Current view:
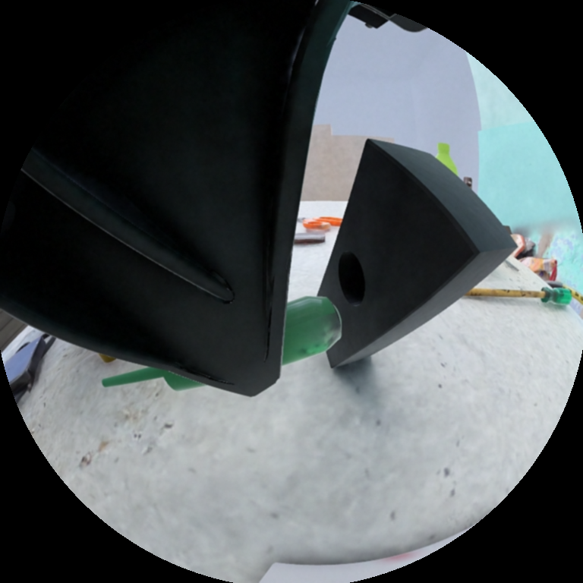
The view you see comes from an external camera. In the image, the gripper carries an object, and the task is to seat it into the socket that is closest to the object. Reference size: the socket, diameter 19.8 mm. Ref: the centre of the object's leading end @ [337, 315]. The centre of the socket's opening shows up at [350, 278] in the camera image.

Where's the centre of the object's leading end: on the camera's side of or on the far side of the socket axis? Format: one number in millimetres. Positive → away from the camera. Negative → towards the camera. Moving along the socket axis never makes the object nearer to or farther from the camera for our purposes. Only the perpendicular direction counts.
-4.8
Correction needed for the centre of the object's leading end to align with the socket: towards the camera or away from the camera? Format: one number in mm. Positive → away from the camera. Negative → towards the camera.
4.8
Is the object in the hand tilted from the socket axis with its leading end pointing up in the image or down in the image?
up
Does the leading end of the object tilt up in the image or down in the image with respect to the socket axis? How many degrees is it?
7 deg up
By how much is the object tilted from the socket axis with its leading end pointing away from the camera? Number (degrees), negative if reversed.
-5
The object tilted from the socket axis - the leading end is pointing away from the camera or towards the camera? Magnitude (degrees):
5 deg towards
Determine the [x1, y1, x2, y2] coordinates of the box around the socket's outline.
[338, 250, 365, 306]
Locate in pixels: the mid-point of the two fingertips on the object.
[276, 346]
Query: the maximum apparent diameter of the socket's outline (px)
56
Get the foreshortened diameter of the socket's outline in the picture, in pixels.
25
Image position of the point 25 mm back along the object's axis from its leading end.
[262, 341]
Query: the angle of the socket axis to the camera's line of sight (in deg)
63
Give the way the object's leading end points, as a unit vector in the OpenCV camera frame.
[0.95, -0.31, 0.09]
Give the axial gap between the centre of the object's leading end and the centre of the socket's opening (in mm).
9.5
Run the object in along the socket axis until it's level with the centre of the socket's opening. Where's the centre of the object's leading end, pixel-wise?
[363, 309]
